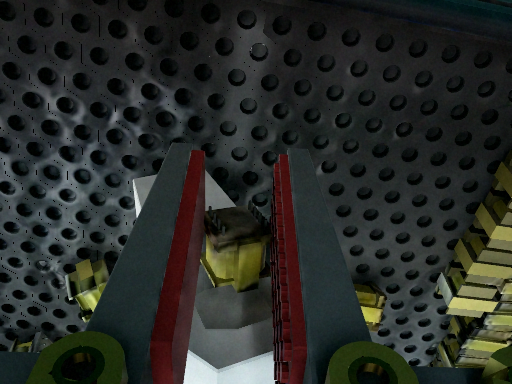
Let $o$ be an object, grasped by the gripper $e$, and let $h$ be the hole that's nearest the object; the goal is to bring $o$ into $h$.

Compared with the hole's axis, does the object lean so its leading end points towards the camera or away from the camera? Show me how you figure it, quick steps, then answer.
Leading end at [234, 270]
10 mm back along its center line: [236, 236]
If it were straight, that would be at [235, 239]
The difference has a component of 3.7 px away from the camera
At about 2.67 px/mm, that's 3.7 / 2.67 = 1.4 mm
Its tail end leans asin(1.4 / 10) = 8° that way, so its leading end points towards the camera
Answer: towards

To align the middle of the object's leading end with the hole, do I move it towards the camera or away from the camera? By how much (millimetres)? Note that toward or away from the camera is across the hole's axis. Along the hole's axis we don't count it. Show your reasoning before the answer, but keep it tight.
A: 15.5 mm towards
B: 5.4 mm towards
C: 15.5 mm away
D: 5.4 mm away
Leading end at [234, 270], hole at [233, 289]
Gap along the axis ≈ 1.3 mm
Pushed straight in, it lands at [234, 274]
Its miss has a component of 15.6 px away from the camera
Scale that way ≈ 2.88 px/mm
Offset = 15.6 / 2.88 = 5.4 mm
Answer: B

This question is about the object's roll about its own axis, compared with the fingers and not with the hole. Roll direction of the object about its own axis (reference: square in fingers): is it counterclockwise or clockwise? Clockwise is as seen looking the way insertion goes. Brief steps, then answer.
Across its leading end, its midline runs from [205, 275] to [262, 264]
Square in the fingers, that would run from [204, 268] to [264, 271]
So it's rolled about 22° counterclockwise
Answer: counterclockwise
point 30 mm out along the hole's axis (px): [236, 187]
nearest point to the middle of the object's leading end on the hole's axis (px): [233, 285]
